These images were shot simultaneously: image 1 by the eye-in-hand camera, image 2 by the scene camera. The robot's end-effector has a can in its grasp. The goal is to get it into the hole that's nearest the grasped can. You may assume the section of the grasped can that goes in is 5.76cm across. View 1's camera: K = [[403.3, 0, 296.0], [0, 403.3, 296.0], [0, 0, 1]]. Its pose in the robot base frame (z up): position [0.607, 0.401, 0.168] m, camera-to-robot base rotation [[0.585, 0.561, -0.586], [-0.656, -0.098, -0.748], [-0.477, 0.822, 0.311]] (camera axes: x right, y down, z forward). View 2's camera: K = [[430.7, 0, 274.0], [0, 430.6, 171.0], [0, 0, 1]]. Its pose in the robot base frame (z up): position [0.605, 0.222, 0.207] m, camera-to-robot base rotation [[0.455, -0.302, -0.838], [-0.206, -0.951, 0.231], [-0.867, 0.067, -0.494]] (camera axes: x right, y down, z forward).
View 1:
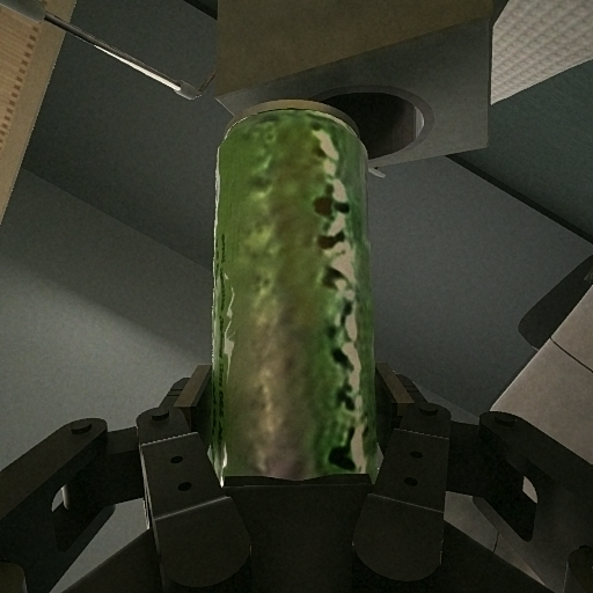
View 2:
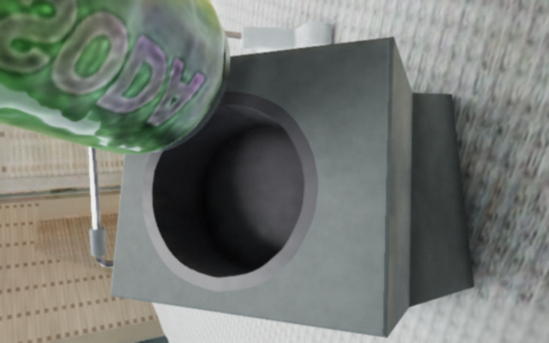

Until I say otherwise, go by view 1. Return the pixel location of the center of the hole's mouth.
(356, 132)
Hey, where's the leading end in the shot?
(291, 141)
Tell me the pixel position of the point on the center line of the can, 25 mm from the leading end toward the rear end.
(292, 202)
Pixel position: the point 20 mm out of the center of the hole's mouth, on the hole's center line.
(356, 174)
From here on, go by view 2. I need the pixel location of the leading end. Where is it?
(159, 73)
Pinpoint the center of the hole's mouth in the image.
(221, 188)
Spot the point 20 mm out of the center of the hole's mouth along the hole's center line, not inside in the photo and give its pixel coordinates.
(187, 182)
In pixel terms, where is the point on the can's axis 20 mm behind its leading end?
(115, 48)
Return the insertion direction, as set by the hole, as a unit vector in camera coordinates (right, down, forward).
[0.39, 0.14, 0.91]
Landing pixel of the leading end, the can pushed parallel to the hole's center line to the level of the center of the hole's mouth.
(191, 91)
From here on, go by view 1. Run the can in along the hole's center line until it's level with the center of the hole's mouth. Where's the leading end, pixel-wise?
(292, 97)
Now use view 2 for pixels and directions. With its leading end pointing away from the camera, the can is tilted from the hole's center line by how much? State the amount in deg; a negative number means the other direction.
+1
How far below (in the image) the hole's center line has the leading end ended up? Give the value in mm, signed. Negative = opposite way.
-28
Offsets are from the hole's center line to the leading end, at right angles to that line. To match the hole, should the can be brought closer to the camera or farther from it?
Closer
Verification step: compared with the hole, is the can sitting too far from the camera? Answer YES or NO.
YES
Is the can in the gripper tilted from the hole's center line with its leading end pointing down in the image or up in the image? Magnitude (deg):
1° down
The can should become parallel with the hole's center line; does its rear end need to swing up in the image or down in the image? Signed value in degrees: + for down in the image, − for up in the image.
+1
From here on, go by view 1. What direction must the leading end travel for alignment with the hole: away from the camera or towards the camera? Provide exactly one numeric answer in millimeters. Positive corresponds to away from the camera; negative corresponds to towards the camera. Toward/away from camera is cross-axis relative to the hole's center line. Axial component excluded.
+28
